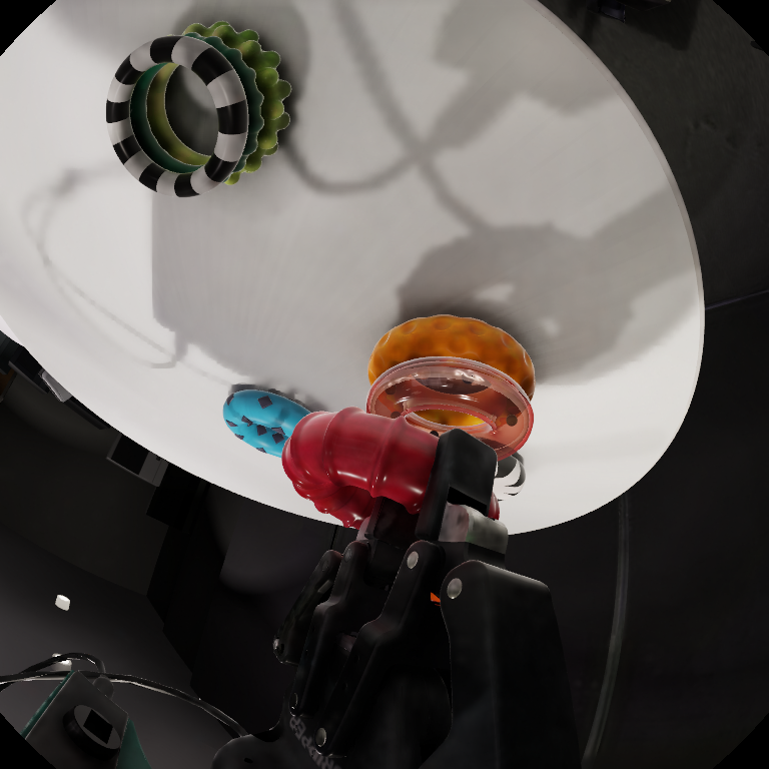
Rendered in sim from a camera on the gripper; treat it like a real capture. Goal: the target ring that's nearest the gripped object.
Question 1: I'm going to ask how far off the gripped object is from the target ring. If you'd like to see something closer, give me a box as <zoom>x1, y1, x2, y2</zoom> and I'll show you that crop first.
<zoom>290, 250, 670, 630</zoom>
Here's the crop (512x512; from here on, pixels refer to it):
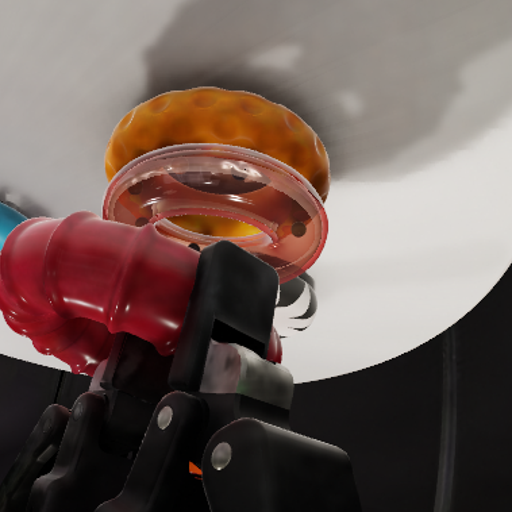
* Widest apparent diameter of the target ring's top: 199 px
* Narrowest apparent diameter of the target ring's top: 89 px

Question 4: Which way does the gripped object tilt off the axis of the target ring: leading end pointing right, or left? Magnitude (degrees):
Right, 9°

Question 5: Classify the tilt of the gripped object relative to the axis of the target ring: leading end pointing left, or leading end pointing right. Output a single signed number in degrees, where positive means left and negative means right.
-9
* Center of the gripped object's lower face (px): [146, 285]
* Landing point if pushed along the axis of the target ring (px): [155, 241]
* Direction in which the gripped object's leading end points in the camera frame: [0.36, -0.73, 0.58]
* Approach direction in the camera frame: [0.21, -0.82, 0.53]
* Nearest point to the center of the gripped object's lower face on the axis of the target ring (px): [202, 298]
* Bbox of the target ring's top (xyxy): [111, 201, 309, 292]
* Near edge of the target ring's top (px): [224, 203]
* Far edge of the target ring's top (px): [198, 290]

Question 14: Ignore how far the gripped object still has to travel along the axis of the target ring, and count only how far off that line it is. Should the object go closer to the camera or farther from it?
Farther

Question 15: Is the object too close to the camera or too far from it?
Too close
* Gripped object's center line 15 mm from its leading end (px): [130, 324]
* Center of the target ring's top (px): [209, 255]

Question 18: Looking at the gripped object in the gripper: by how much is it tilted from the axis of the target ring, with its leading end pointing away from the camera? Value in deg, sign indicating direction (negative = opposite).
+5

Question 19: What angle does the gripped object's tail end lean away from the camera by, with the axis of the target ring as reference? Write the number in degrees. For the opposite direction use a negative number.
-5
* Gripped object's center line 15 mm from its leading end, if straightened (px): [137, 327]
